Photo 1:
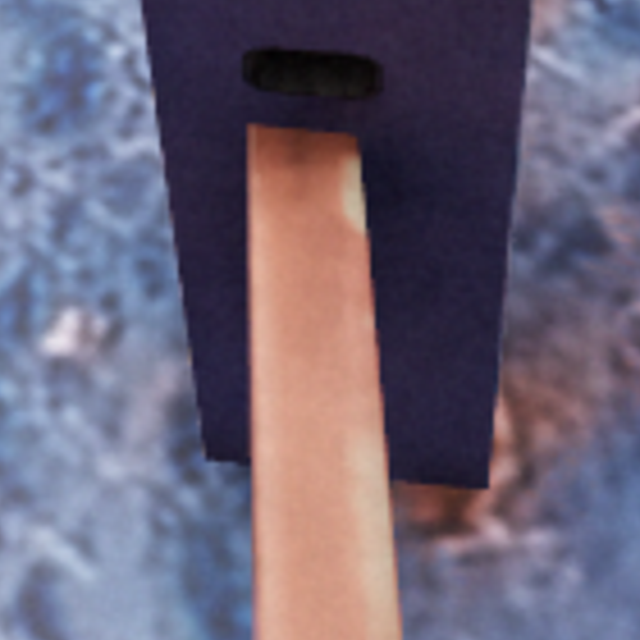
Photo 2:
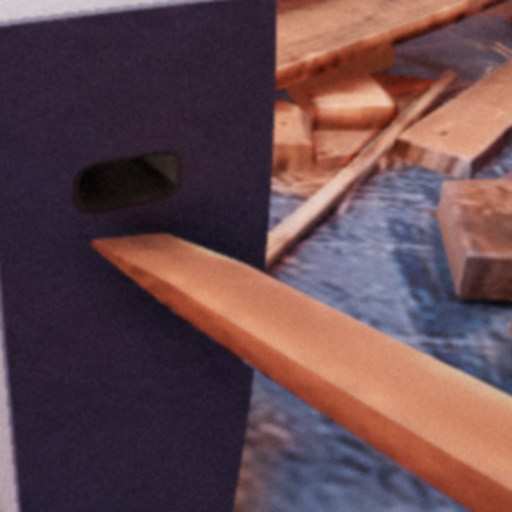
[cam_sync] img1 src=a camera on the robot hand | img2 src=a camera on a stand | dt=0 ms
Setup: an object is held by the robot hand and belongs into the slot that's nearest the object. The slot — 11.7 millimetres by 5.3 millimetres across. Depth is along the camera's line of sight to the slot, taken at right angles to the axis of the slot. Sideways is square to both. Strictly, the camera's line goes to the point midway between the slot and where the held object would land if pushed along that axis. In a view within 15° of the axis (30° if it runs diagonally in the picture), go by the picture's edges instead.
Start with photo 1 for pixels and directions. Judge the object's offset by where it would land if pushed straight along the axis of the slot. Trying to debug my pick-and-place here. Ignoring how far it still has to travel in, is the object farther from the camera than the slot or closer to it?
Farther
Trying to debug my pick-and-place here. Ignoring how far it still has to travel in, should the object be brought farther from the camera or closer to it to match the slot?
Closer
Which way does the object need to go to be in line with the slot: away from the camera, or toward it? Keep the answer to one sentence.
It needs to go toward the camera.
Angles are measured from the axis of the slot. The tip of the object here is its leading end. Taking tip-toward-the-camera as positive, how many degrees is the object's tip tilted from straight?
-5 degrees
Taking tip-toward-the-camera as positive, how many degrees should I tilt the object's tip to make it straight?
5 degrees
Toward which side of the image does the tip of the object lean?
Left
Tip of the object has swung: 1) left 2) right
1
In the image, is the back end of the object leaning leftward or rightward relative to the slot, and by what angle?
Rightward, 9°
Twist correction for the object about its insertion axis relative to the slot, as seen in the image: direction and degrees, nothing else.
counterclockwise 12°
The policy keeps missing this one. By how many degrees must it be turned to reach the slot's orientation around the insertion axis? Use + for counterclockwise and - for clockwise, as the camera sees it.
12°
